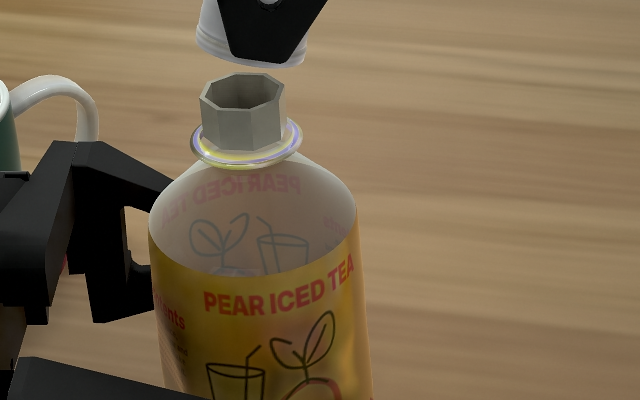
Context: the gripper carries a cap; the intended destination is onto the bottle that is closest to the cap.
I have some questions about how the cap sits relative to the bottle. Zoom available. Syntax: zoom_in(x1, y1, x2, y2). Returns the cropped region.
zoom_in(140, 0, 340, 200)
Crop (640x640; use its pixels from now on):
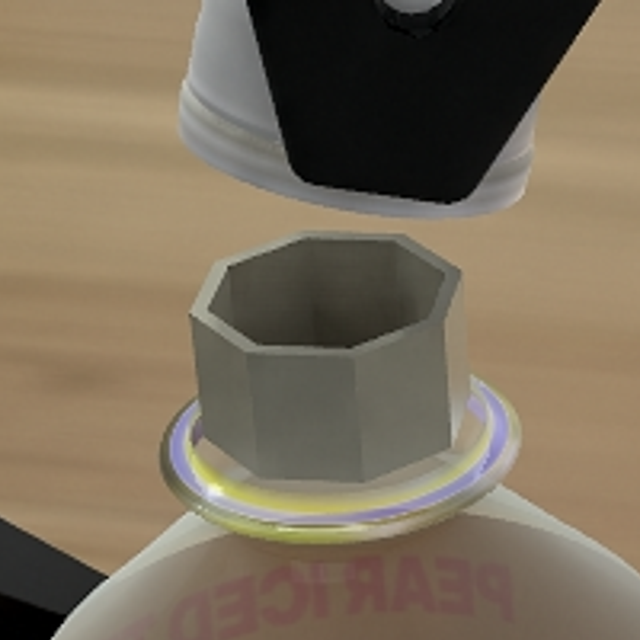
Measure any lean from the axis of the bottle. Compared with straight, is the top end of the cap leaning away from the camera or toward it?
Away
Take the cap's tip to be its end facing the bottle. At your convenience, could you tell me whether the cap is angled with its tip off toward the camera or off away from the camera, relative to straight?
Toward
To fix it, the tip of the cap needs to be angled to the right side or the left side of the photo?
It needs to be angled to the right side.
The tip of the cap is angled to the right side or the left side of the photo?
It is angled to the left side.
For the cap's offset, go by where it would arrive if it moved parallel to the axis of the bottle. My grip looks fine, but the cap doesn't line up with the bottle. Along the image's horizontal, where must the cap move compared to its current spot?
To the left of it.
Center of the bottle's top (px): [327, 291]
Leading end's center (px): [352, 155]
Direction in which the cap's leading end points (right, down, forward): [-0.19, 0.89, 0.41]
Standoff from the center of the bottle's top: 1.31 cm
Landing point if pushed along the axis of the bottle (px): [363, 291]
